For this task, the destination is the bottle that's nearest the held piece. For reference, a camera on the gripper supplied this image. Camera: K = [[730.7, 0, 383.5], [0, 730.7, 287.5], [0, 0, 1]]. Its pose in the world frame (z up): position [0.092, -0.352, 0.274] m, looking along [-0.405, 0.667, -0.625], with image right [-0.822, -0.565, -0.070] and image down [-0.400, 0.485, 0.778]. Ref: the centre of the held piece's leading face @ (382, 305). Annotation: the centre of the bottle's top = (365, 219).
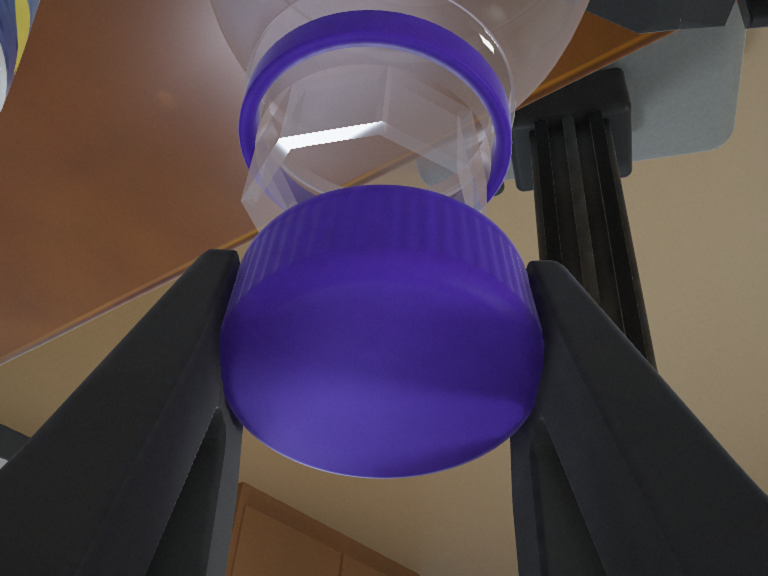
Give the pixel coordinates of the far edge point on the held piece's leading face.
(372, 398)

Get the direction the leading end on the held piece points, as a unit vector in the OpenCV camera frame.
[0.01, -0.67, 0.75]

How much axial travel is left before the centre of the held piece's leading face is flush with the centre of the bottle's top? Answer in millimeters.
5.2 mm

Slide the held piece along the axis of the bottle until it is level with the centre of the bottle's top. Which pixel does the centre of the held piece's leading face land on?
(385, 266)

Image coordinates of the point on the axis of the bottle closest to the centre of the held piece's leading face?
(360, 258)

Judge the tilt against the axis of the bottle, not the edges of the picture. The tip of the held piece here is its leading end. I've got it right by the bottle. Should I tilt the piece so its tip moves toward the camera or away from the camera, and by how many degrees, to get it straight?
Tip toward the camera, 9.7°

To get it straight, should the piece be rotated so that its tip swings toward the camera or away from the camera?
Toward the camera

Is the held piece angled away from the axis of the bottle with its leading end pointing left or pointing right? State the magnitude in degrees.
Left, 2.7°

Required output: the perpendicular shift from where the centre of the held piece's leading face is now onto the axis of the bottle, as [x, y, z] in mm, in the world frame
[5.6, -4.6, 0.0]

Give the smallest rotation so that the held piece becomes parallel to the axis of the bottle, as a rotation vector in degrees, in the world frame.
[-10, -3, 0]

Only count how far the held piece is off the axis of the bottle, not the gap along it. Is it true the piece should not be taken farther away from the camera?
Yes

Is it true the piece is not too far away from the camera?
No

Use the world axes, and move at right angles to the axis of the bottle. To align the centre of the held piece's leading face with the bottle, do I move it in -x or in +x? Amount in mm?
+x, 5.6 mm

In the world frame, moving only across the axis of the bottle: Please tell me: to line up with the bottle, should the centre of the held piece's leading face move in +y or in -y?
-y

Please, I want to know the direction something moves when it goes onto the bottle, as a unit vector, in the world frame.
[0.00, 0.00, -1.00]

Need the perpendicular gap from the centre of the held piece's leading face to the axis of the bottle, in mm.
7.3 mm
